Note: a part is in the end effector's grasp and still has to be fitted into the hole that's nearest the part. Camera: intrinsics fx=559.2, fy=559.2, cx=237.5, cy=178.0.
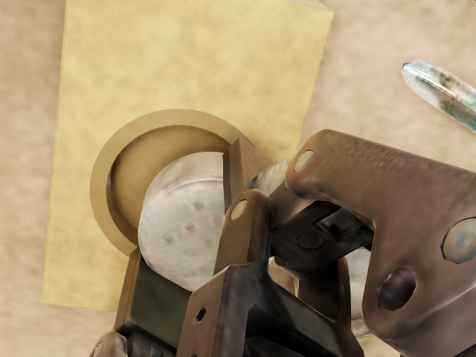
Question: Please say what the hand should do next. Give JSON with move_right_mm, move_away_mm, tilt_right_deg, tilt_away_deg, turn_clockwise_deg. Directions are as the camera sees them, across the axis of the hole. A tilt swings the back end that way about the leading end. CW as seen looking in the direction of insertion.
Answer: {"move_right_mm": -9.2, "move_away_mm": -2.3, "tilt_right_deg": 0, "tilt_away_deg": -4, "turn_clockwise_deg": 0}
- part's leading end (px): (209, 210)
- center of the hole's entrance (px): (179, 195)
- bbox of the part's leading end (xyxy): [143, 150, 274, 264]
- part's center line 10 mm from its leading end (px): (209, 228)
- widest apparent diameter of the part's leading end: 131 px
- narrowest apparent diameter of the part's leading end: 114 px
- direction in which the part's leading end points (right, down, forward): [-0.05, -0.48, 0.88]
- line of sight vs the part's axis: 32 deg
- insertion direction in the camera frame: [-0.05, -0.42, 0.91]
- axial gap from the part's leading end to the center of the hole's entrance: 4.6 mm
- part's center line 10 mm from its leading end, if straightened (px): (209, 226)
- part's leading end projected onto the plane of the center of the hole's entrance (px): (209, 203)
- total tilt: 4 deg
